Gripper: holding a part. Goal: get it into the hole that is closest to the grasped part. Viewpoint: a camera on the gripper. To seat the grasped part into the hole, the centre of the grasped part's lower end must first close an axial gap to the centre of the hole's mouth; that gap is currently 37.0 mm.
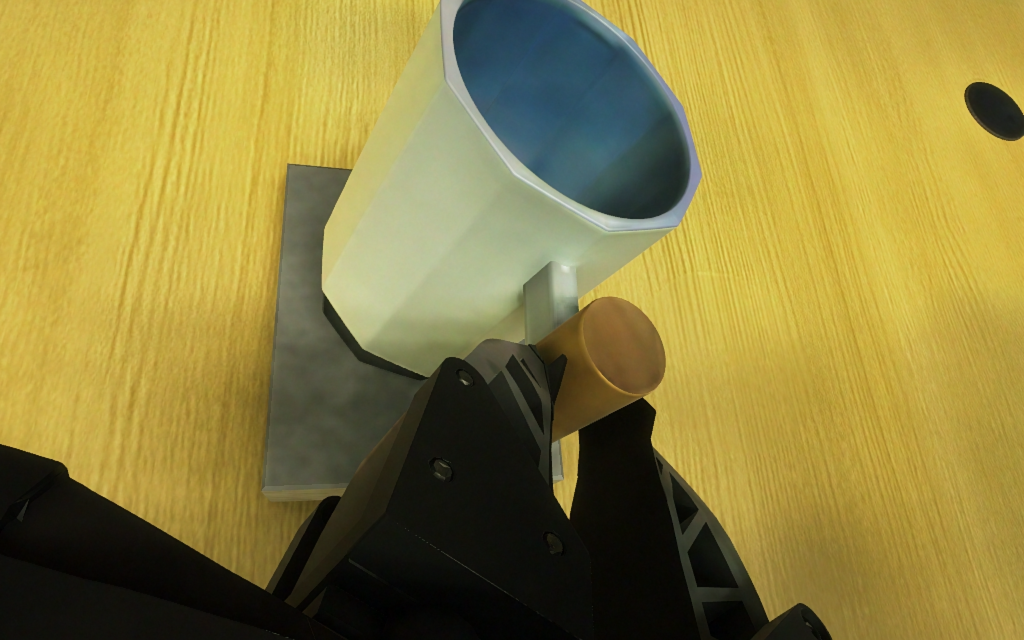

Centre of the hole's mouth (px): [419, 288]
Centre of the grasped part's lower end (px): [424, 278]
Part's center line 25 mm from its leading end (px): [452, 246]
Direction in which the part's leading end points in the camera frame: [-0.51, 0.41, 0.76]
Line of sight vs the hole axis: 26.0°
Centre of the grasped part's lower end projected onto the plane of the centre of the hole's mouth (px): [413, 315]
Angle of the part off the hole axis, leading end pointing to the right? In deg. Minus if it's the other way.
-14.6
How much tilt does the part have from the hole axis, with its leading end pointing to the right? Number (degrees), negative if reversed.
-14.6
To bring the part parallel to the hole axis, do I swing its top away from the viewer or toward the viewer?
Toward
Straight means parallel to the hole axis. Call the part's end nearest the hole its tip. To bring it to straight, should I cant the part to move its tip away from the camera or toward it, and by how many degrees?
Tip away from the camera, 8.0°
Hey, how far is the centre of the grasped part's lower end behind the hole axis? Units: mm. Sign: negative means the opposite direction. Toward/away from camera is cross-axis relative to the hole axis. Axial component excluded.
-14
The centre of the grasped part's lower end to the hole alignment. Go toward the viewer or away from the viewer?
Away
